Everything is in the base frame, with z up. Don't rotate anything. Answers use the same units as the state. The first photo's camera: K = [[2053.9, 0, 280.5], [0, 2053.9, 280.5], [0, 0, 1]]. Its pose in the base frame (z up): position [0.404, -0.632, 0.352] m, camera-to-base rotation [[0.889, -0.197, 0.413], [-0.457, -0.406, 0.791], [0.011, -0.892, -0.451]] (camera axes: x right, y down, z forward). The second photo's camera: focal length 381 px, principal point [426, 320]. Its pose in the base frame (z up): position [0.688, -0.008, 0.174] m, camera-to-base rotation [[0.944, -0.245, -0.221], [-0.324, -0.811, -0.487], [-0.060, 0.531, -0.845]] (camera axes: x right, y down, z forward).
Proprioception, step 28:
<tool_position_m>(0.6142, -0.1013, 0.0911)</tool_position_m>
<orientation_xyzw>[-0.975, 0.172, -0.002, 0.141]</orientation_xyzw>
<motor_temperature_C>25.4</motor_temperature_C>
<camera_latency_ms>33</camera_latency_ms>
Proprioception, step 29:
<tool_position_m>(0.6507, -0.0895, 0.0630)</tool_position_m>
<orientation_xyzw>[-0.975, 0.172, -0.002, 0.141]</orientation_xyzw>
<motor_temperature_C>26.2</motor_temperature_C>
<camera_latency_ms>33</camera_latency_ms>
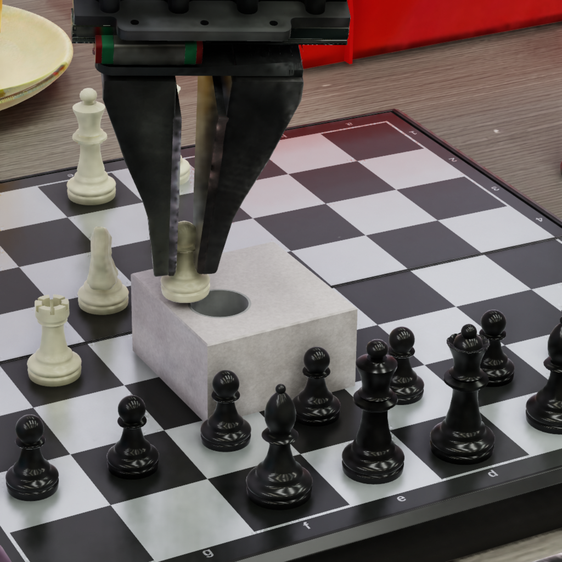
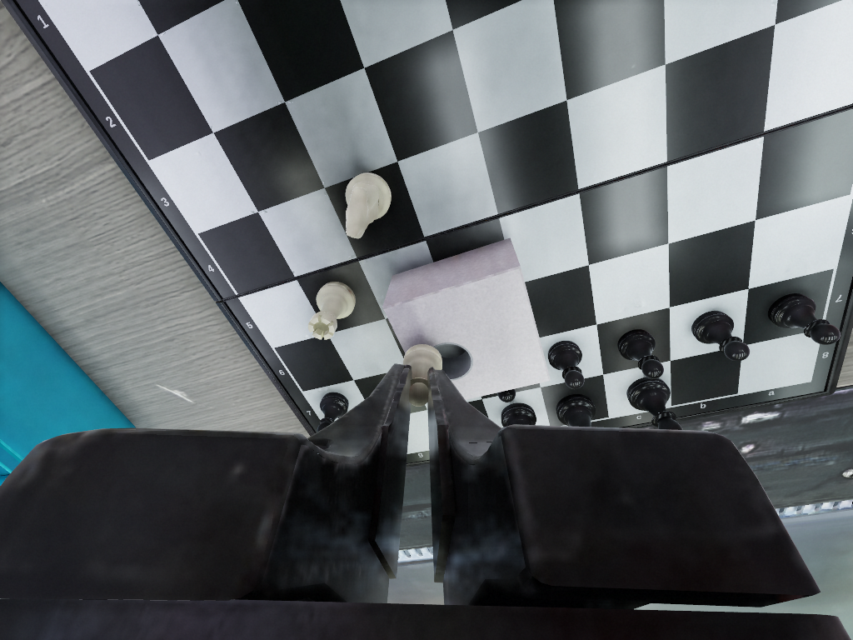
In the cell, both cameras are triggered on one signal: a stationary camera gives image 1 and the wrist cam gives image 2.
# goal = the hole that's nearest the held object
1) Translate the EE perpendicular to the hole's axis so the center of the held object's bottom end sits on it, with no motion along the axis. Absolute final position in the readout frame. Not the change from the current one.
(0.6595, -0.0964, 0.0630)
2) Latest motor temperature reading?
26.2 C
